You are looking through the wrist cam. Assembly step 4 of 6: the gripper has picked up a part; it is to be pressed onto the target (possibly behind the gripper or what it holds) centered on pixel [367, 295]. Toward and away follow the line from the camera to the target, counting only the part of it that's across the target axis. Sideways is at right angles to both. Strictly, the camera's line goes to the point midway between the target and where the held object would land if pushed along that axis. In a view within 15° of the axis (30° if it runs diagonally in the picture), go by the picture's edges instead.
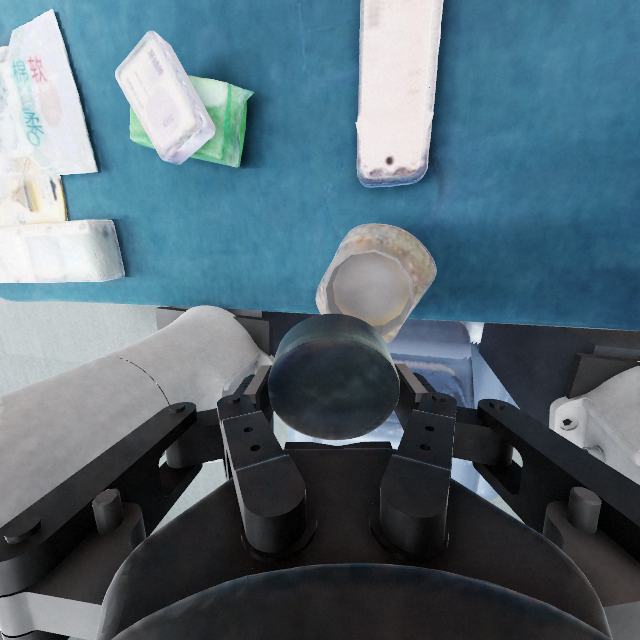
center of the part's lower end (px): (332, 364)
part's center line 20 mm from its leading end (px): (333, 389)
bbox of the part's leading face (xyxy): [275, 313, 389, 407]
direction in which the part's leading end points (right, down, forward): [0.02, -0.45, 0.89]

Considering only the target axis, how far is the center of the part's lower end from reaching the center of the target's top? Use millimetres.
Can't tell exactly from nearly end-on: about 33 to 51 mm. A look from the side would help.
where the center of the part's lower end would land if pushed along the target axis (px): (344, 342)

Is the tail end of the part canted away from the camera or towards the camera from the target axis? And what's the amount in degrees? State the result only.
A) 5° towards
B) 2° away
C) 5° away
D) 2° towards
C

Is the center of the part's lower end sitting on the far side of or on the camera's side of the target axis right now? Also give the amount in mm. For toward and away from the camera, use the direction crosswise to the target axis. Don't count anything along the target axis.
far side, 34.5 mm
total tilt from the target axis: 17°
